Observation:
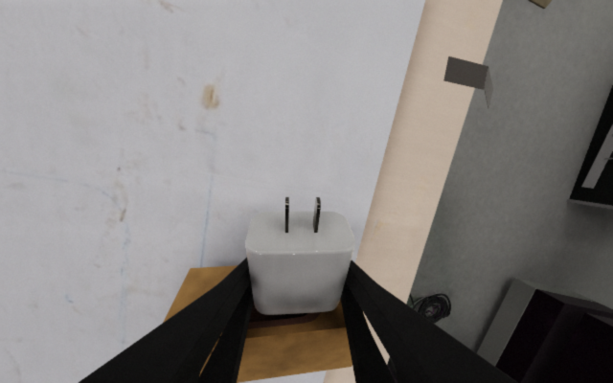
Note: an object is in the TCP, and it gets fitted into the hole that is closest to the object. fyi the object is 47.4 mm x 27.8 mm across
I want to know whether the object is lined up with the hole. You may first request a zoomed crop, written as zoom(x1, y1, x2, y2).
zoom(170, 103, 450, 383)
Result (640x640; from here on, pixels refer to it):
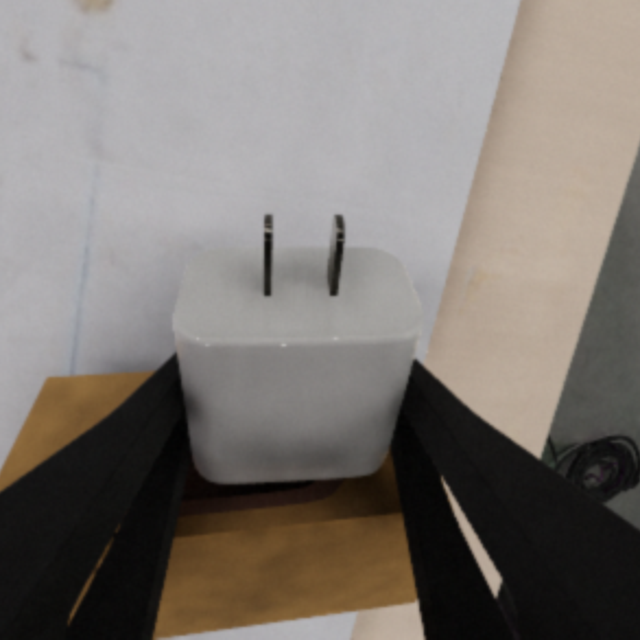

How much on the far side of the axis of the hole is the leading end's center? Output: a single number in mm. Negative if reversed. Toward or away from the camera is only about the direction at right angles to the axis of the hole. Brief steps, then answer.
Leading end at (291, 427), hole at (228, 434)
Gap along the axis ≈ 4.2 mm
Pushed straight in, it lands at (290, 437)
Its miss has a component of 5.9 px toward the camera
Scale that way ≈ 3.65 px/mm
Offset = 5.9 / 3.65 = 1.6 mm
Final answer: -1.6

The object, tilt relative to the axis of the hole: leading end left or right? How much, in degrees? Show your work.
Leading end at (291, 427)
50 mm back along its center line: (300, 280)
If it were straight, that would be at (301, 273)
The difference has a component of 1.6 px left
At about 4.94 px/mm, that's 1.6 / 4.94 = 0.3 mm
Its rear end leans asin(0.3 / 50) = 0° that way
Final answer: 0°

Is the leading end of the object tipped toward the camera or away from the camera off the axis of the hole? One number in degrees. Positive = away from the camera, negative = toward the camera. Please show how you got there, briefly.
If it were straight, the object would be seen about 34° from end-on
It's seen about 31° from end-on
Its rear end leans 34 - 31 = 3° toward the camera, so its leading end points away from the camera
Final answer: 3

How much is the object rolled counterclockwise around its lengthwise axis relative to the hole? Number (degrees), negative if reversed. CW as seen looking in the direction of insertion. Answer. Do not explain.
-2

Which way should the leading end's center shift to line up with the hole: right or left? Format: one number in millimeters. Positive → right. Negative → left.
-16.1

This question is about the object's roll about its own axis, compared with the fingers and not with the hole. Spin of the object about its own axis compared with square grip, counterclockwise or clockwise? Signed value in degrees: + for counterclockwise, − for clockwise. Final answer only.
3
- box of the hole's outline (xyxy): [112, 380, 331, 508]
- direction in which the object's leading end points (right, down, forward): [-0.06, 0.86, 0.51]
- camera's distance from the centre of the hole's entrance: 13.0 cm
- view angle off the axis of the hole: 33°
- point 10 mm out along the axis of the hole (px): (227, 410)
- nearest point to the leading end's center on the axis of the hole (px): (228, 424)
